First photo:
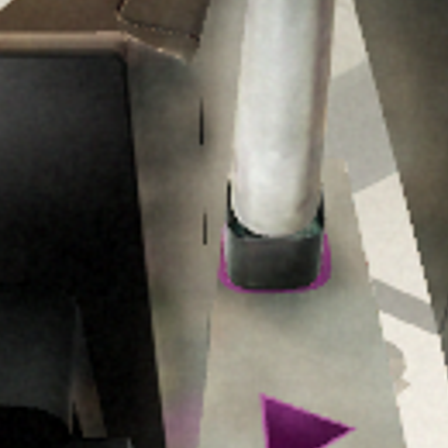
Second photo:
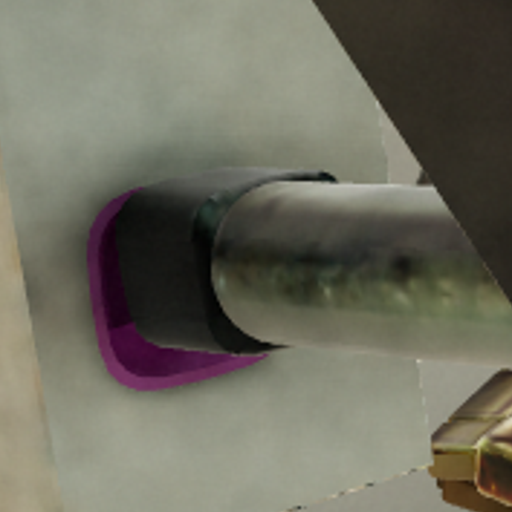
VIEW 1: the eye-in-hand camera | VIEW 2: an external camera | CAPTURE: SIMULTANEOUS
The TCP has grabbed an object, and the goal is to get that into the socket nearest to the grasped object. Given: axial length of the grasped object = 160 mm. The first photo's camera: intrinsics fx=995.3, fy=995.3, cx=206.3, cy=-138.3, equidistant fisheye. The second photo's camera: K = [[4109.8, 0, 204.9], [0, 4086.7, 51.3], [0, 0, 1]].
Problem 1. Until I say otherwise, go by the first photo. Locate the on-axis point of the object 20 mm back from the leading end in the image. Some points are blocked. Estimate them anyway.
(276, 178)
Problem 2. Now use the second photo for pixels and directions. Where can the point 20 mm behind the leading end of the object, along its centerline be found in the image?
(317, 265)
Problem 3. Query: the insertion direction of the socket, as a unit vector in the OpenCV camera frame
[-0.48, -0.10, 0.87]
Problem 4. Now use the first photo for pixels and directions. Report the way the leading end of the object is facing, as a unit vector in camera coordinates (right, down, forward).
[0.02, 0.85, 0.53]
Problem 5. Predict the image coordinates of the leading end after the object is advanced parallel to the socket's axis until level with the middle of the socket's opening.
(272, 262)
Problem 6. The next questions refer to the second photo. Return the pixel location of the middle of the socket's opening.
(190, 278)
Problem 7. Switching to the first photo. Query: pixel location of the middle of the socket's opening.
(273, 252)
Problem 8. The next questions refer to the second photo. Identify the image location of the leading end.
(194, 256)
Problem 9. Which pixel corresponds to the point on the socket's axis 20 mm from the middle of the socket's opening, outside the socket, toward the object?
(315, 316)
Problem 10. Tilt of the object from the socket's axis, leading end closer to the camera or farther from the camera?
Farther
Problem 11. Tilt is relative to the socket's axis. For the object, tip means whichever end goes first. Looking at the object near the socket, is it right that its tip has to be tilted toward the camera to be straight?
Yes
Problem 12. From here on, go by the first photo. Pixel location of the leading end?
(272, 258)
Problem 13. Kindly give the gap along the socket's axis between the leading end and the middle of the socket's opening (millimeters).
0.9
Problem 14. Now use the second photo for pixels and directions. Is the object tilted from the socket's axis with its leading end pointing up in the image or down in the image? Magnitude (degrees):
6° down
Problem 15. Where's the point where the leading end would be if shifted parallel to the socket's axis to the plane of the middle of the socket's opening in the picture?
(189, 254)
